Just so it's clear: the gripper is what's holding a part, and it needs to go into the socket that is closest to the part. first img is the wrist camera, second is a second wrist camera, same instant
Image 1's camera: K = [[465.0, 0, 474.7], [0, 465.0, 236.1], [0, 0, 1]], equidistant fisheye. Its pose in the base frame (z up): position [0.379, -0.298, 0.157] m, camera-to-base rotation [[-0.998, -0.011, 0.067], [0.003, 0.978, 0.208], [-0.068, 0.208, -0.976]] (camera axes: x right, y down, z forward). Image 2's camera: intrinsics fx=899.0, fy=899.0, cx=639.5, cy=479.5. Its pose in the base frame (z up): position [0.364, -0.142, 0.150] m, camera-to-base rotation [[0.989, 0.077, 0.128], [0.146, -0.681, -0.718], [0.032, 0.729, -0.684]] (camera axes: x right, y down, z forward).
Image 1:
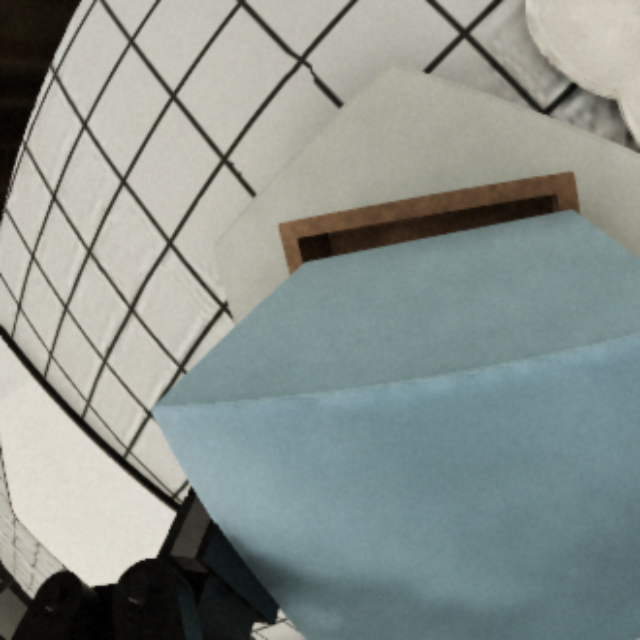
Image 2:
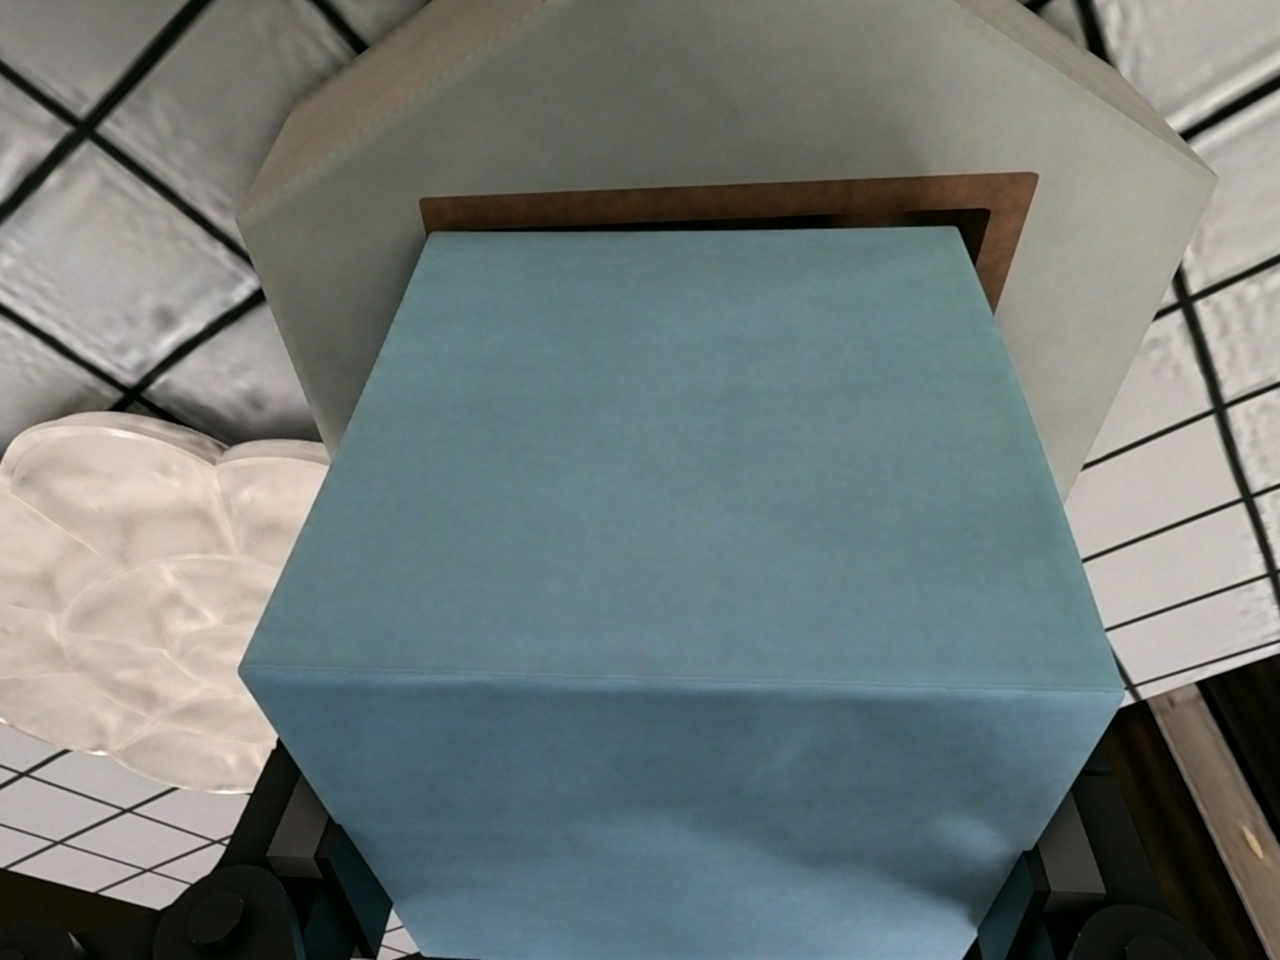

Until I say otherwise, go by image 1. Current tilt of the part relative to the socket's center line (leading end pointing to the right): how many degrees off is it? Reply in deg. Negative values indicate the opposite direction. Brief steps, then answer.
Leading end at [463, 359]
50 mm back along its center line: [466, 484]
If it were straight, that would be at [438, 480]
The difference has a component of 28.4 px to the right
At about 5.53 px/mm, that's 28.4 / 5.53 = 5.1 mm
Its rear end leans asin(5.1 / 50) = 6° that way, so its leading end points to the left
Answer: -6

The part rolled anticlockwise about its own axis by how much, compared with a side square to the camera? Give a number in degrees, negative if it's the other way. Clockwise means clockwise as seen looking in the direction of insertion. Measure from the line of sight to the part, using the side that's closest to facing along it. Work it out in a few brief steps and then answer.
Across its leading end, its midline runs from [341, 378] to [590, 332]
Square to the camera, that would run from [336, 358] to [590, 353]
So it's rolled about 10° anticlockwise
Answer: 10

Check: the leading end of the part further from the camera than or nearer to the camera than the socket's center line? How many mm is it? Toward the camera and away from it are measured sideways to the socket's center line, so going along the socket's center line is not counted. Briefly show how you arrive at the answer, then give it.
Image 1: leading end at [463, 359], socket at [445, 342]
Image 2: leading end at [689, 423], socket at [718, 412]
Let g be the gap along the axis, d the offset away from image 1's camera, and s the offset to the right in image 1
s ≈ 6.1 mm
In image 1 it looks 2.8 mm out along the axis: 0.44 g + 0.9 d - 0.05 s = 2.8
In image 2 it looks 1.1 mm out along the axis: 0.68 g - 0.62 d - 0.38 s = 1.1
Solving: g = 5.7 mm, d = 0.7 mm
Answer: 0.7 mm further

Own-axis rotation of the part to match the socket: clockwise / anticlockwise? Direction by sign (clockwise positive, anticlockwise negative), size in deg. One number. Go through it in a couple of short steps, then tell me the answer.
Across its leading end, its midline runs from [341, 378] to [590, 332]
Matched to the socket, that would run from [340, 376] to [590, 334]
So it's rolled about 1° anticlockwise
Answer: 1

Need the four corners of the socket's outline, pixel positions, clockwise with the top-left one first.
[295, 238], [558, 193], [586, 429], [359, 451]

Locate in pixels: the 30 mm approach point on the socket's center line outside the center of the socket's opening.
[428, 397]

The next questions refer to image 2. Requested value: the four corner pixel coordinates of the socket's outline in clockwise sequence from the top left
[462, 229], [992, 207], [897, 540], [525, 556]

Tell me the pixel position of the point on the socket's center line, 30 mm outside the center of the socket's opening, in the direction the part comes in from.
[736, 550]

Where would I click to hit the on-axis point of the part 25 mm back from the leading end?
[684, 538]

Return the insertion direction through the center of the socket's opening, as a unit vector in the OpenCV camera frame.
[-0.03, -0.73, 0.68]

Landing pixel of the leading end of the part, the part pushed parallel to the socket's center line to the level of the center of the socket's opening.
[687, 400]

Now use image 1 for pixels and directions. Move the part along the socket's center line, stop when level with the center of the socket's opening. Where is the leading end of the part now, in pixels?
[465, 350]

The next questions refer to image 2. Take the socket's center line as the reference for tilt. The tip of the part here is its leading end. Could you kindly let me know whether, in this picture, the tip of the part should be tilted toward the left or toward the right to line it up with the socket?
The tip should be tilted toward the left.

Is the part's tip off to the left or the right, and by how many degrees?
The right, 5°

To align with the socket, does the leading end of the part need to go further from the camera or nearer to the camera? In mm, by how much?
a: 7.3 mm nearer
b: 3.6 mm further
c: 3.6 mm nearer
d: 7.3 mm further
b

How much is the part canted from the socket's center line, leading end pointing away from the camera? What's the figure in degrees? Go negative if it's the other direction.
3

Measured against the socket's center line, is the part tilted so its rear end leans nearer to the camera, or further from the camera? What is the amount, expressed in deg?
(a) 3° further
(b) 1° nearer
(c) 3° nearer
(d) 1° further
c
